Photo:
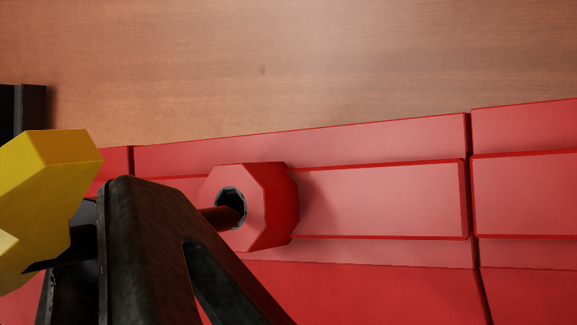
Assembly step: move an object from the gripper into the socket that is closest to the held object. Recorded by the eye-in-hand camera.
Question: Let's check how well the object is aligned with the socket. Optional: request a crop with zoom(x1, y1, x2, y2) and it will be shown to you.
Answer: zoom(170, 170, 290, 290)
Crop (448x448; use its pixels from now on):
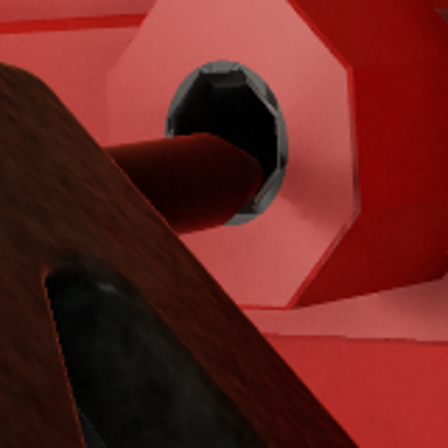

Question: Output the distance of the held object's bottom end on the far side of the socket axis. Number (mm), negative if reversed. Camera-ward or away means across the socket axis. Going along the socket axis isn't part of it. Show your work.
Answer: Leading end at (247, 173), socket at (225, 143)
Gap along the axis ≈ 1.9 mm
Pushed straight in, it lands at (266, 171)
Its miss has a component of 37.7 px closer to the camera
Scale that way ≈ 11.37 px/mm
Offset = 37.7 / 11.37 = 3.3 mm
=> -3.3

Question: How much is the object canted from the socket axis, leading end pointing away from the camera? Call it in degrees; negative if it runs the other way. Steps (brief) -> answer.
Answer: Leading end at (247, 173)
10 mm back along its center line: (173, 186)
If it were straight, that would be at (140, 188)
The difference has a component of 28.9 px closer to the camera
At about 11.85 px/mm, that's 28.9 / 11.85 = 2.4 mm
Its rear end leans asin(2.4 / 10) = 14° that way, so its leading end points farther from the camera
=> 14

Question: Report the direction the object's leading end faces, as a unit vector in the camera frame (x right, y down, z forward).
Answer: [0.38, 0.00, 0.92]

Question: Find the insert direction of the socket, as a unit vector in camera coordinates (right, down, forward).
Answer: [0.60, -0.02, 0.80]
